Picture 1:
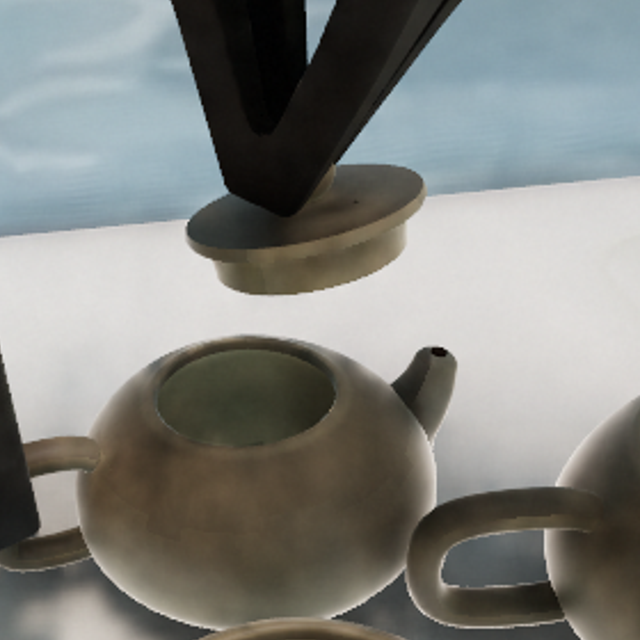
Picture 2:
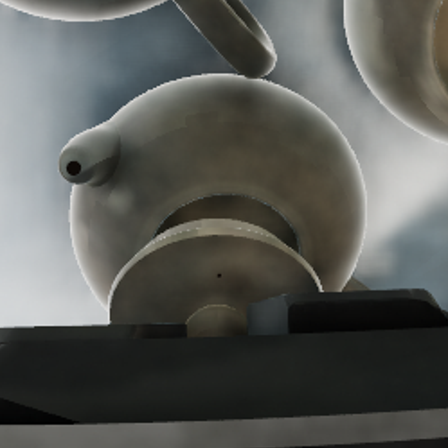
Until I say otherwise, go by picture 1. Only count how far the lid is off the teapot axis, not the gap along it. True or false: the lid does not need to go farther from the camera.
False
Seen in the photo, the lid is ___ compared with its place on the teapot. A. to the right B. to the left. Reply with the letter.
A
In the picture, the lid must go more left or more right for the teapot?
More left
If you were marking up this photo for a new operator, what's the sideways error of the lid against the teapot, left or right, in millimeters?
Right, 14.9 mm
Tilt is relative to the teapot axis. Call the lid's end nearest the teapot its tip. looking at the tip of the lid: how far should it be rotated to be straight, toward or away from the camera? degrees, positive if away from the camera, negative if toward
+7°
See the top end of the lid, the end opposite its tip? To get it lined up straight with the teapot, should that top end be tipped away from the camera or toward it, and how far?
Toward the camera, 7 degrees.
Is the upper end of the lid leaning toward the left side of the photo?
Yes
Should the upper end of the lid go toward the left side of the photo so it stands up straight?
No
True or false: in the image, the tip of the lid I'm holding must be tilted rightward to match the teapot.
False
